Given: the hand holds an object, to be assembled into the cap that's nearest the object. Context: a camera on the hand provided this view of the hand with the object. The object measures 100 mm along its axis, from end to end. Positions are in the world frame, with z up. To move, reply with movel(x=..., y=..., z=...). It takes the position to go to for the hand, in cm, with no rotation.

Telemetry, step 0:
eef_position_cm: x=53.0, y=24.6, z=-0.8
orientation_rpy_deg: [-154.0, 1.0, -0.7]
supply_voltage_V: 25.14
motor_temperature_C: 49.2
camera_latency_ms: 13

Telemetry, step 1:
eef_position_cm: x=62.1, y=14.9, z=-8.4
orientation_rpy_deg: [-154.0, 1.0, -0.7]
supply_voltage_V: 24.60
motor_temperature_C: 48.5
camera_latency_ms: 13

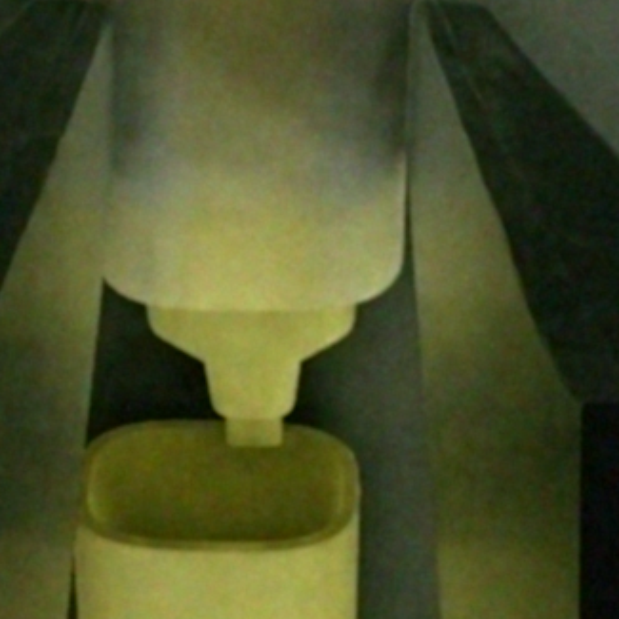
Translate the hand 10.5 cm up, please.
movel(x=62.1, y=14.9, z=2.1)
